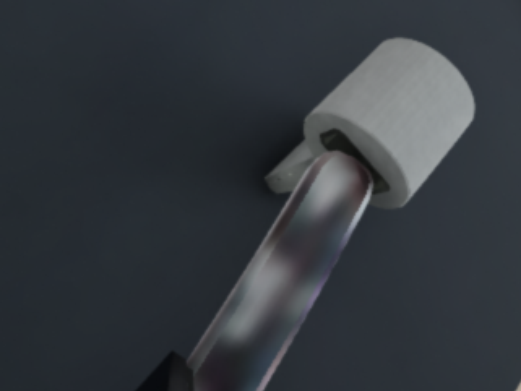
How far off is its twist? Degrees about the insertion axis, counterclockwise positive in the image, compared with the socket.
+9
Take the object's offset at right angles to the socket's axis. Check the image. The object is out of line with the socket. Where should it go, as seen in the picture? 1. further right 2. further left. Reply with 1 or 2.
1
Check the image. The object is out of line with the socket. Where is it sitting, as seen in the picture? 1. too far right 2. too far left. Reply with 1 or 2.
2
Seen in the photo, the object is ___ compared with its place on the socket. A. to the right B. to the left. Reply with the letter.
B
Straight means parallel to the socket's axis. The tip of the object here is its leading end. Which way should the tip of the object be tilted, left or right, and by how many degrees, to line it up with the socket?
Right, 13 degrees
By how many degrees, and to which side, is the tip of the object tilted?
13° to the left
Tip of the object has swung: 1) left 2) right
1
